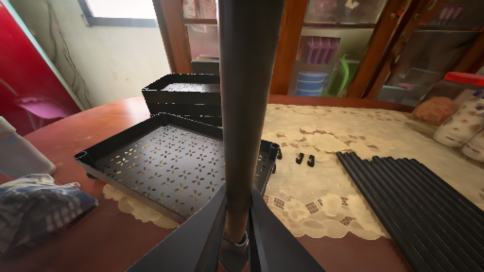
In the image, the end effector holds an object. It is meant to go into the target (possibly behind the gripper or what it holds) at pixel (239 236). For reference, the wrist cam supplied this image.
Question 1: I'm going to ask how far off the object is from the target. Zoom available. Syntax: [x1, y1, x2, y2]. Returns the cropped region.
[180, 172, 280, 272]
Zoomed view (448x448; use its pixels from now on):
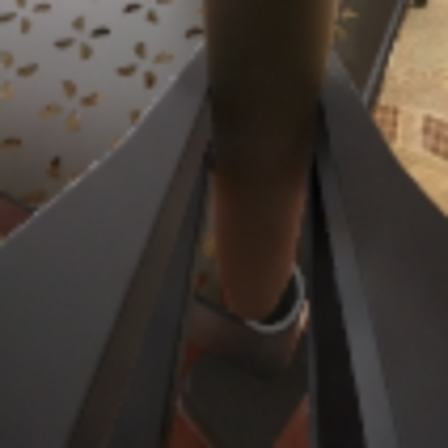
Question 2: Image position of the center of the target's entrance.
(268, 289)
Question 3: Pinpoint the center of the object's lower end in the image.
(252, 287)
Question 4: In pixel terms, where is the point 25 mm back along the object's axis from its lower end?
(255, 249)
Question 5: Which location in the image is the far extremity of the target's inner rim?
(269, 256)
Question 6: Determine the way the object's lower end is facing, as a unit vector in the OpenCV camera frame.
[-0.05, 0.76, 0.65]
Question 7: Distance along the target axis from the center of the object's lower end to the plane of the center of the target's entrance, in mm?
3.2 mm
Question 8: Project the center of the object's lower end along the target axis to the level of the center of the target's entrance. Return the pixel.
(252, 292)
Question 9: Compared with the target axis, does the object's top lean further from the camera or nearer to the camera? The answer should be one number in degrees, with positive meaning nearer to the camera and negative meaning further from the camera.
4.6
